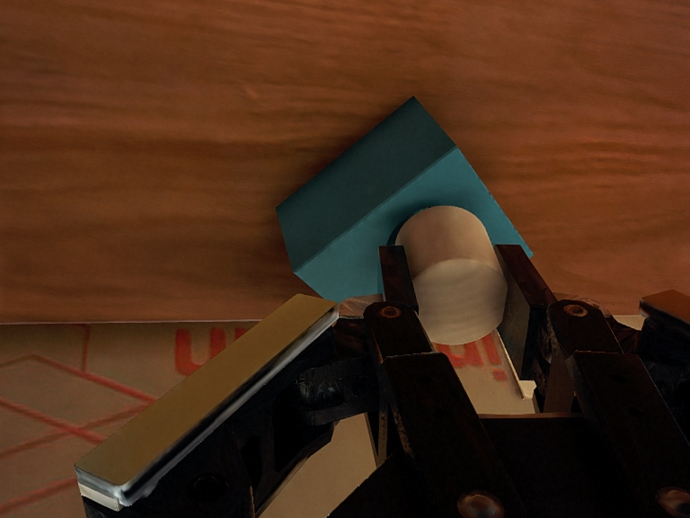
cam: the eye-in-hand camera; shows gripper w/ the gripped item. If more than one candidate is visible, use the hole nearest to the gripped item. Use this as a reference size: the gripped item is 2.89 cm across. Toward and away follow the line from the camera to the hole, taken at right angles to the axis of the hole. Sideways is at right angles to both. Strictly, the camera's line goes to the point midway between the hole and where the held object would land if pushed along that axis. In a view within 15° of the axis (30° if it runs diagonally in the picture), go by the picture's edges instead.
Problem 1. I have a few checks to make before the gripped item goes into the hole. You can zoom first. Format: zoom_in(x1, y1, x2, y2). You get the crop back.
zoom_in(350, 140, 580, 370)
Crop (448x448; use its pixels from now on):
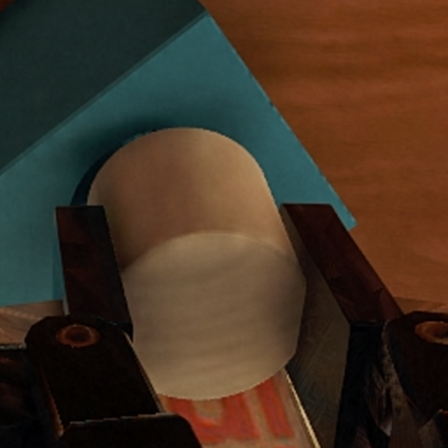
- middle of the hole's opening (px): (155, 206)
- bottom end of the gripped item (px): (176, 207)
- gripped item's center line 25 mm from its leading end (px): (201, 300)
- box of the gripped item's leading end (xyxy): [86, 126, 267, 281]
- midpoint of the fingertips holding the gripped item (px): (186, 264)
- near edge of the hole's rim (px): (117, 144)
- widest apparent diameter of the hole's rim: 183 px
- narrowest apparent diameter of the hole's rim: 137 px
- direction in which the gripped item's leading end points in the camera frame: [0.00, -0.54, 0.84]
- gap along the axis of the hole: 8 mm
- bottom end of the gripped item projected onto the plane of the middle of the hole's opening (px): (158, 177)
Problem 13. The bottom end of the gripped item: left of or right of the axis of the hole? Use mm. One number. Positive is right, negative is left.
3
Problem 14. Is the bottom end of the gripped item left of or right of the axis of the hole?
right
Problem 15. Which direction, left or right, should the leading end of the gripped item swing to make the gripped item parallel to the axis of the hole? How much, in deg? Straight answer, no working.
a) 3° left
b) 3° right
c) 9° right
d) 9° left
d
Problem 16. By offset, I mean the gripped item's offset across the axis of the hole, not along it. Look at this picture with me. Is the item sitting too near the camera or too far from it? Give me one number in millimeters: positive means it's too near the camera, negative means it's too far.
+5 mm
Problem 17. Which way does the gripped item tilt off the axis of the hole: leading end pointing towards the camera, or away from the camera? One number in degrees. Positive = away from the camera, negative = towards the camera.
11
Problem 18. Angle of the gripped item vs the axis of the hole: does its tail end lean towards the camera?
yes
